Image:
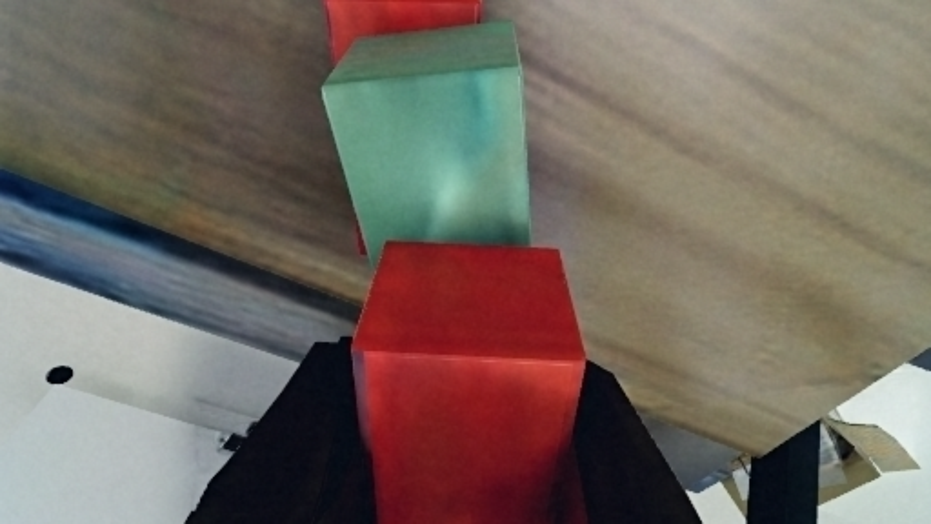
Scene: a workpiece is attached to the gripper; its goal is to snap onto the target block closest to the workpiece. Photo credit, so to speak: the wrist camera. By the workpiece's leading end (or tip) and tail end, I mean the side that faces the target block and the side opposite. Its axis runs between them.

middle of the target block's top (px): (446, 243)
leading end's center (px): (466, 372)
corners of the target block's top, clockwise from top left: (316, 86), (523, 62), (538, 353), (397, 361)
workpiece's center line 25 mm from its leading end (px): (462, 477)
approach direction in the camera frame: [0.03, -0.60, 0.80]
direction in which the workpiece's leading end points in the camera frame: [0.03, -0.49, 0.87]
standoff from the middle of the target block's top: 5 mm
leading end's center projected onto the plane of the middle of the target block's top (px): (467, 352)
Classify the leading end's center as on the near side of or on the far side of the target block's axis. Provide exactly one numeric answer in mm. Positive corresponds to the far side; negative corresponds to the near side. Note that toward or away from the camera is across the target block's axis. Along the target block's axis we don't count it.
28
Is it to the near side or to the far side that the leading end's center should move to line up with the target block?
near side
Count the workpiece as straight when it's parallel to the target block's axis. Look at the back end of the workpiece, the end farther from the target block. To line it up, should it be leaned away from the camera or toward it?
Away
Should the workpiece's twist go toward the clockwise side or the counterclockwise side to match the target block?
counterclockwise
